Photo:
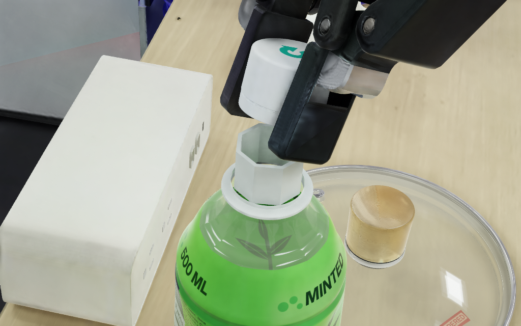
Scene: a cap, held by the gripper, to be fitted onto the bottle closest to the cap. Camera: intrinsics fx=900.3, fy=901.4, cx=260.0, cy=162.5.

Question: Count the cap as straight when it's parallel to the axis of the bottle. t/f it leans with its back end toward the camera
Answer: false

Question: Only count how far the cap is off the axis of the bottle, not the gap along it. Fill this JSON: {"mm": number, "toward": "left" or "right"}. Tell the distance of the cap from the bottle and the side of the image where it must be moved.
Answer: {"mm": 3, "toward": "left"}

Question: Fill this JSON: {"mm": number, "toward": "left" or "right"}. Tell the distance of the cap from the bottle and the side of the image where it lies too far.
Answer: {"mm": 3, "toward": "right"}

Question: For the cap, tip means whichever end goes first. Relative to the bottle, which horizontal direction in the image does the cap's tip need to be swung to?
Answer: Right

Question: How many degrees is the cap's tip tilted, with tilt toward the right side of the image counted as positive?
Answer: -8°

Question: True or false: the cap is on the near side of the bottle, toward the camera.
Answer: False

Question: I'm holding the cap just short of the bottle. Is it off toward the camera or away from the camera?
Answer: It's off away from the camera.

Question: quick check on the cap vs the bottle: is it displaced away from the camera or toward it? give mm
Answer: away from the camera, 2 mm
